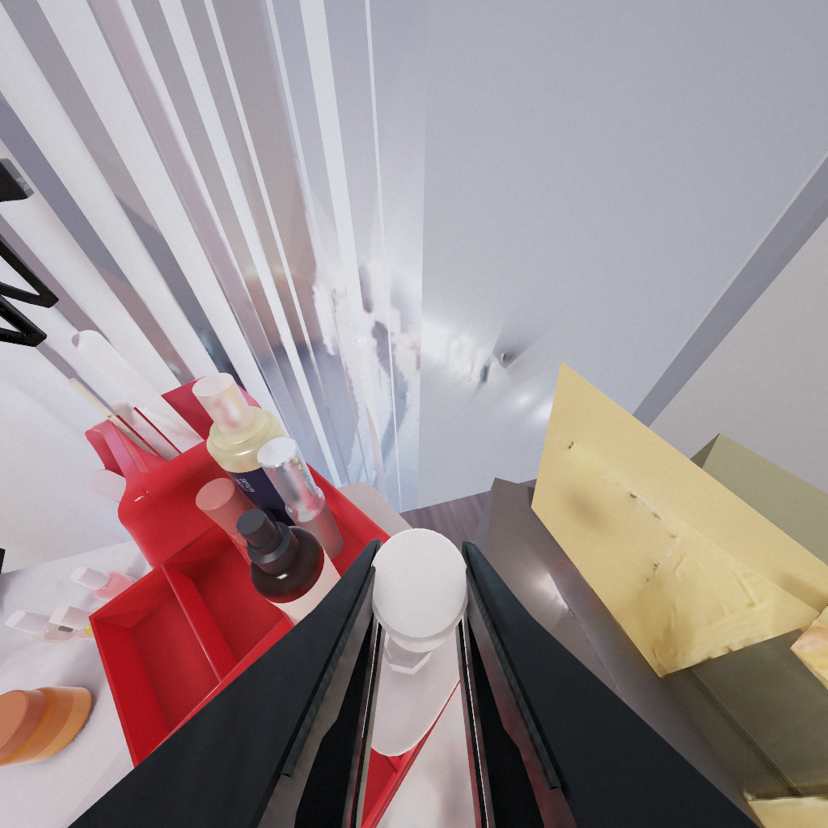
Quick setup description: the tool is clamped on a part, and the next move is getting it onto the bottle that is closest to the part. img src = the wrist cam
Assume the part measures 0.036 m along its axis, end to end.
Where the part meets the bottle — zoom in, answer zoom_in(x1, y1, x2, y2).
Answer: zoom_in(320, 530, 500, 710)
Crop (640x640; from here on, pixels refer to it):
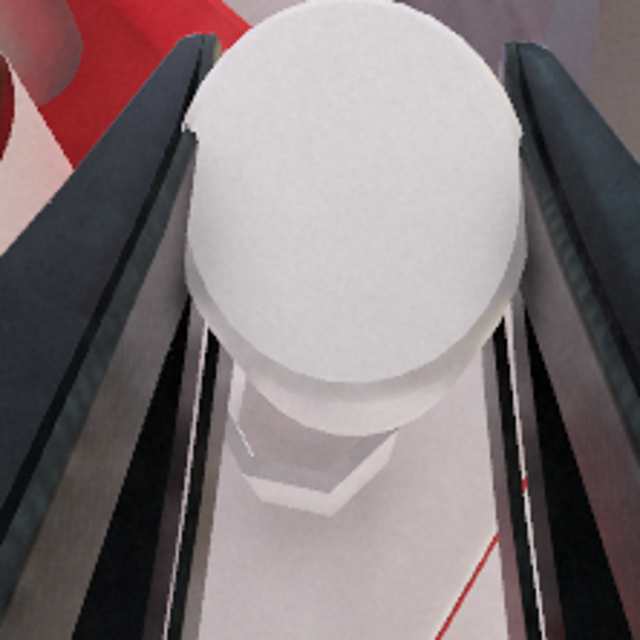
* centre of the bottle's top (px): (305, 353)
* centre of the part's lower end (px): (352, 259)
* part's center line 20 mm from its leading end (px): (351, 218)
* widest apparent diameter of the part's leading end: 324 px
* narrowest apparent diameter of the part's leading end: 273 px
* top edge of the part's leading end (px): (350, 111)
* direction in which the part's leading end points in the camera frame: [0.02, 0.66, 0.75]
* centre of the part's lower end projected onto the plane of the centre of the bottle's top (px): (351, 282)
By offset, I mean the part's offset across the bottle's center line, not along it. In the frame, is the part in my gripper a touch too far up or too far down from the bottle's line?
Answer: up
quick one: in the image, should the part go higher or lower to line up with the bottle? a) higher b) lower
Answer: b
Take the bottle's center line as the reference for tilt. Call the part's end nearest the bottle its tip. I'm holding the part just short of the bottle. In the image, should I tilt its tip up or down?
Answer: Down
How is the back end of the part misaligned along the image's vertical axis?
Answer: Tilted down
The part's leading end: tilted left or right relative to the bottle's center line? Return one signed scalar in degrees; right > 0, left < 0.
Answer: 1
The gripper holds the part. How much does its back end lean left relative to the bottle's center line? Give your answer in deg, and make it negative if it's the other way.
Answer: 1
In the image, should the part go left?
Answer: Yes
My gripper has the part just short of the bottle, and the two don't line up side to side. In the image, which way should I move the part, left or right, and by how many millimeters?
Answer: Left, 4.6 mm
